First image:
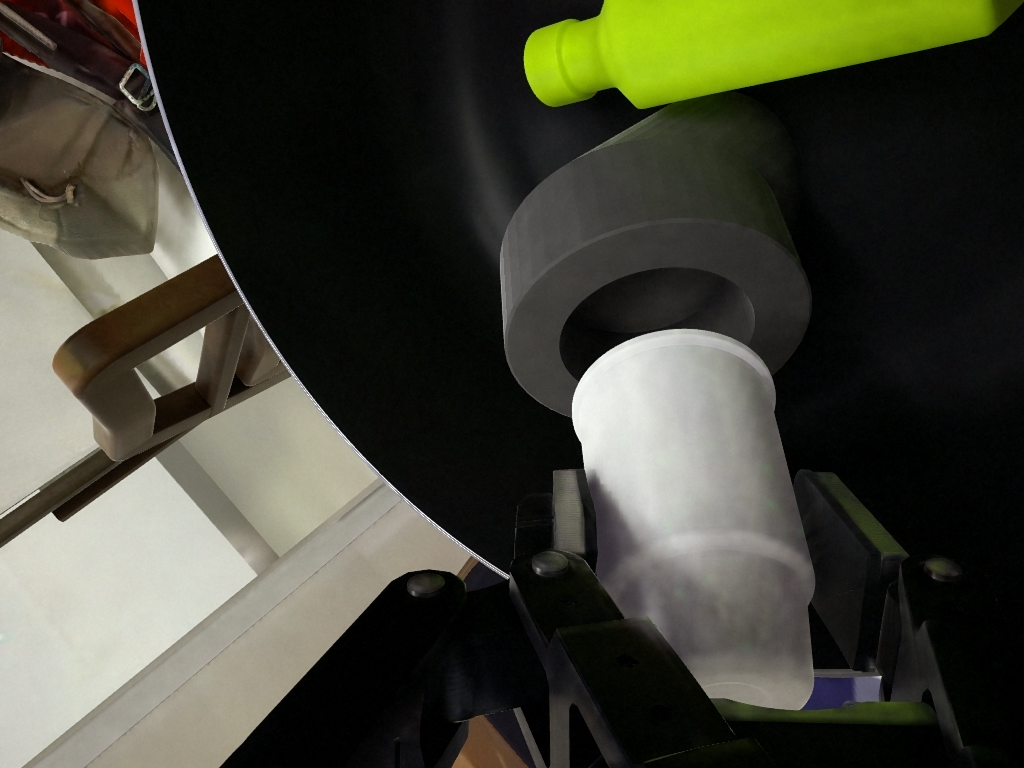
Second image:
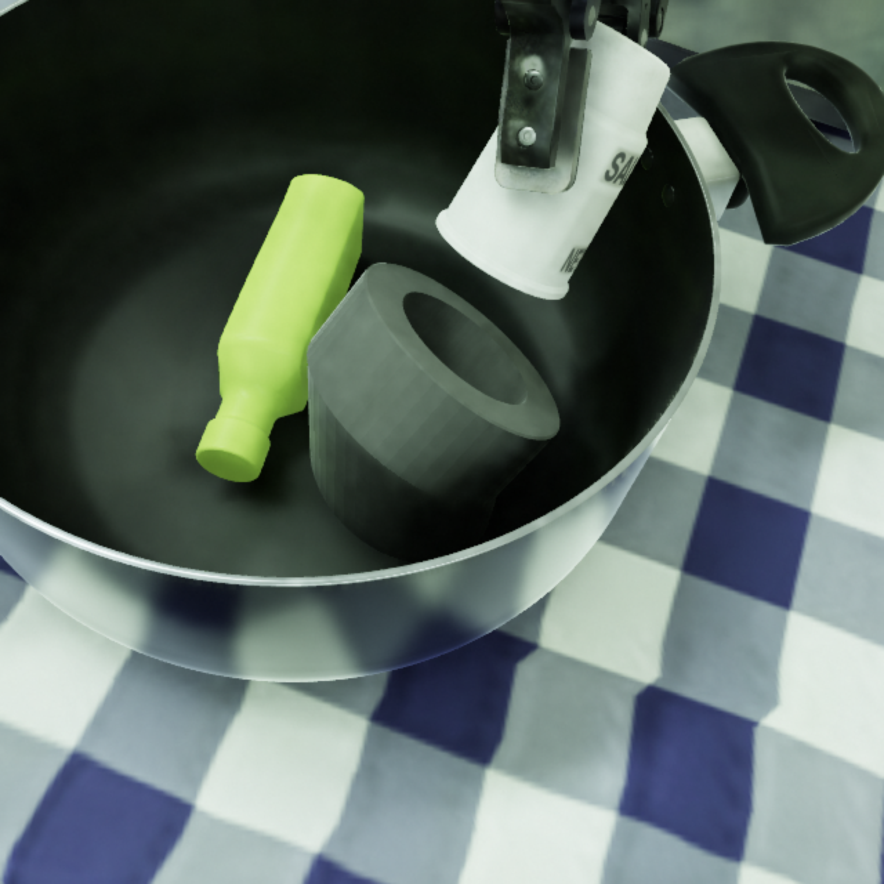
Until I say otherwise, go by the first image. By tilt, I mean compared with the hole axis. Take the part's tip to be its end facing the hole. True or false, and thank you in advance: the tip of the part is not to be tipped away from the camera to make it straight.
True
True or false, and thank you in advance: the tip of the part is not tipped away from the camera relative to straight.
False
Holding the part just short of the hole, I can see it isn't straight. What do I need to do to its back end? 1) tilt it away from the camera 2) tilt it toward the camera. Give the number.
1
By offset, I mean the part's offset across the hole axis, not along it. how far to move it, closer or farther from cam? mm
farther, 10.1 mm
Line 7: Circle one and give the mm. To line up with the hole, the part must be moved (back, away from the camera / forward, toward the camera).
Back, away from the camera, 10.1 mm
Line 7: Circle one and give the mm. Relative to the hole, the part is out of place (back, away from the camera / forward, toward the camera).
Forward, toward the camera, 10.1 mm
